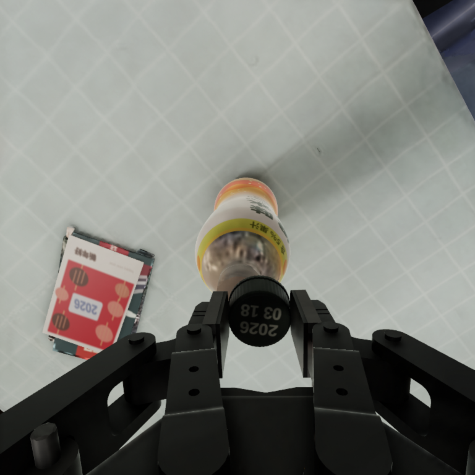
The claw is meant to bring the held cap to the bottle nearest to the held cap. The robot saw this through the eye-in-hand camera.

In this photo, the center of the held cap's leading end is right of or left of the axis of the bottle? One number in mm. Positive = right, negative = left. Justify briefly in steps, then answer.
Leading end at (259, 303), bottle at (239, 297)
Gap along the axis ≈ 11.0 mm
Pushed straight on, it lands at (258, 292)
Its miss has a component of 19.2 px right
Scale that way ≈ 1.88 px/mm
Offset = 19.2 / 1.88 = 10.2 mm
So: 10.2
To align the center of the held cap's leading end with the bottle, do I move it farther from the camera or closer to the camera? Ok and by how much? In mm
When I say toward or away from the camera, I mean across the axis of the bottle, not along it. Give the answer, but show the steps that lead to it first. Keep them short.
Leading end at (259, 303), bottle at (239, 297)
Gap along the axis ≈ 11.0 mm
Pushed straight on, it lands at (258, 292)
Its miss has a component of 5.1 px closer to the camera
Scale that way ≈ 1.66 px/mm
Offset = 5.1 / 1.66 = 3.1 mm
So: Farther, 3.1 mm
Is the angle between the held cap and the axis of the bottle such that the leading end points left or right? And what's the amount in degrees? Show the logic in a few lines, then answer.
Leading end at (259, 303)
10 mm back along its center line: (259, 313)
If it were straight, that would be at (259, 314)
The difference has a component of 0.0 px left
At about 2.13 px/mm, that's 0.0 / 2.13 = 0.0 mm
Its back end leans asin(0.0 / 10) = 0° that way
So: 0 degrees
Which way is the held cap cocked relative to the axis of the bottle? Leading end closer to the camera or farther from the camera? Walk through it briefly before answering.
If it were straight, the held cap would be seen about 31° from end-on
It's seen about 27° from end-on
Its back end leans 31 - 27 = 4° closer to the camera, so its leading end points farther from the camera
So: Farther
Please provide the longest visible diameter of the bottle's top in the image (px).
47 px
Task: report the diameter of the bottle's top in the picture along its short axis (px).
41 px
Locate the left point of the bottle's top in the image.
(215, 297)
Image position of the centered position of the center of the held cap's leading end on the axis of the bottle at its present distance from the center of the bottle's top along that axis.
(238, 308)
